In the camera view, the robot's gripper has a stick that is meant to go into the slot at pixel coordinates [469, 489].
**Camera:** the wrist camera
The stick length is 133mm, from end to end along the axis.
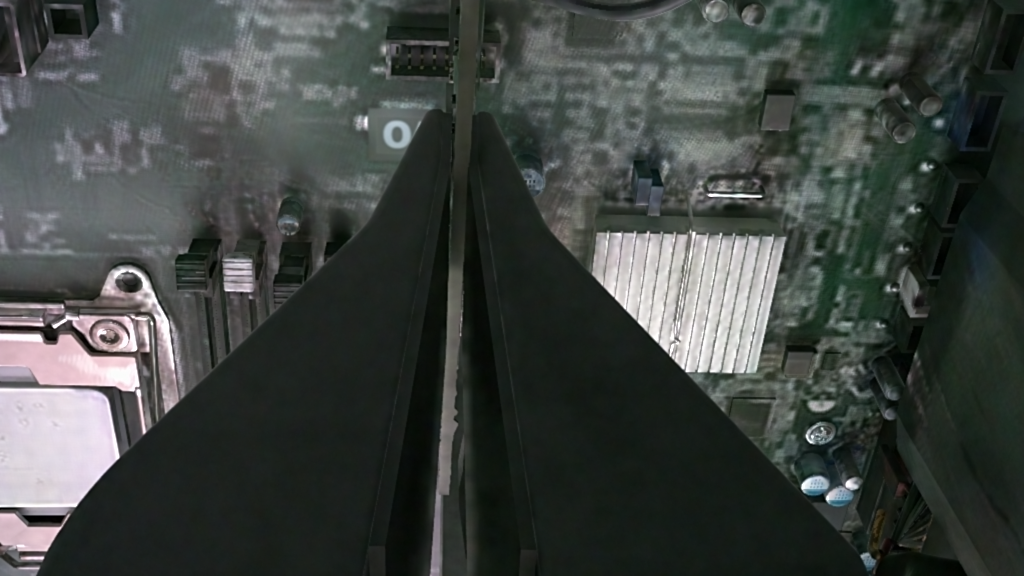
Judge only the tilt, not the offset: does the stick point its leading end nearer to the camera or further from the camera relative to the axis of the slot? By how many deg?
further, 19 deg

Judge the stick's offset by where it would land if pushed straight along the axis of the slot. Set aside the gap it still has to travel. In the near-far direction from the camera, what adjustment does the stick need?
Move it nearer the camera.

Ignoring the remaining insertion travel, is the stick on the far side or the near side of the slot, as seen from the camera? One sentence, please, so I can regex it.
It is on the far side.
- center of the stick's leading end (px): x=444, y=410
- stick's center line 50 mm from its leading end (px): x=454, y=212

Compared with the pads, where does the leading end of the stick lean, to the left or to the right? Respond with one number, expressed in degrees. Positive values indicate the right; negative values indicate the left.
-1

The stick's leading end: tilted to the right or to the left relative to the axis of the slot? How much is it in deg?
left, 1 deg

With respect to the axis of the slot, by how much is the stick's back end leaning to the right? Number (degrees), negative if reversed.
+1
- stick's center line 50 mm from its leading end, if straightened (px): x=454, y=137
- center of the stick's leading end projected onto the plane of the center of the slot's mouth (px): x=442, y=482
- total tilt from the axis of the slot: 19 deg
